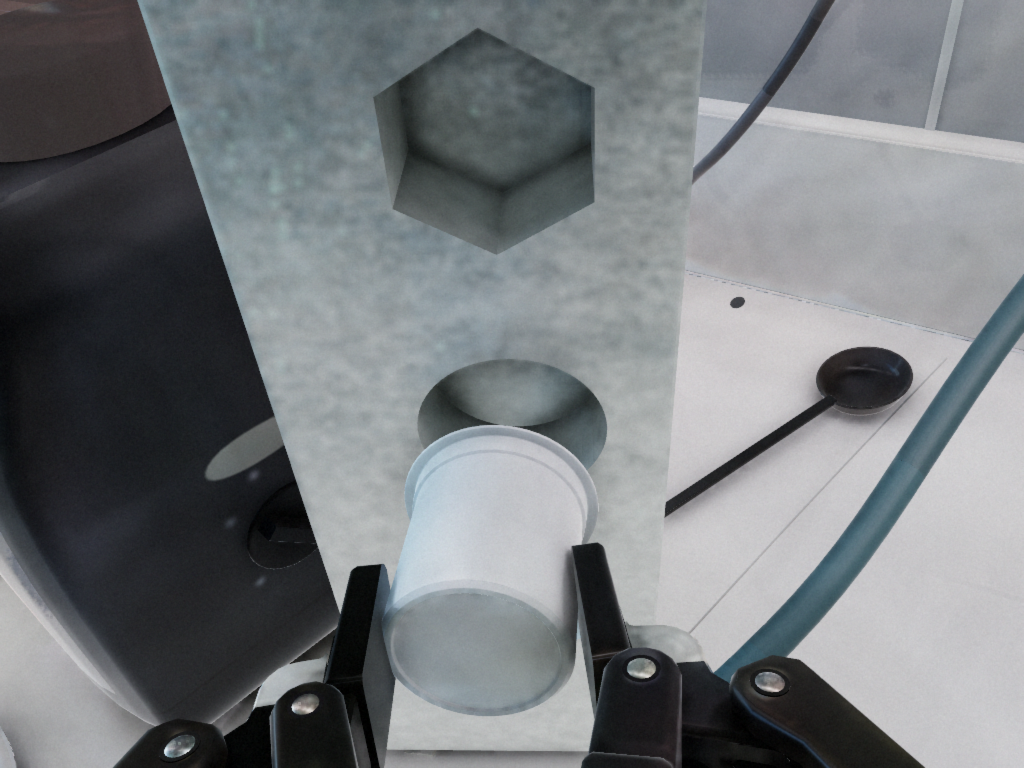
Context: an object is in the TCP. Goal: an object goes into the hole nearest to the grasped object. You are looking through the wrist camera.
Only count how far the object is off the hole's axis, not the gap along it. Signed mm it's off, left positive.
1.6 mm

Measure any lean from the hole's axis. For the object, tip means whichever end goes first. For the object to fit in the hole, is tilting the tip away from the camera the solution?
No

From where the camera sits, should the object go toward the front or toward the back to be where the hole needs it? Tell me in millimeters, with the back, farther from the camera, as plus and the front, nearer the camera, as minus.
-6.5 mm

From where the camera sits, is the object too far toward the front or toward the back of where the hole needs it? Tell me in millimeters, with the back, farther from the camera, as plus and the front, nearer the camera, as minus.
+6.5 mm

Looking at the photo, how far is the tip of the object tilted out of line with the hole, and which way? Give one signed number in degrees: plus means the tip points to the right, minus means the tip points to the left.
3.8°

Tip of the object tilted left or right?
Right

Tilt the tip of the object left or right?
Left
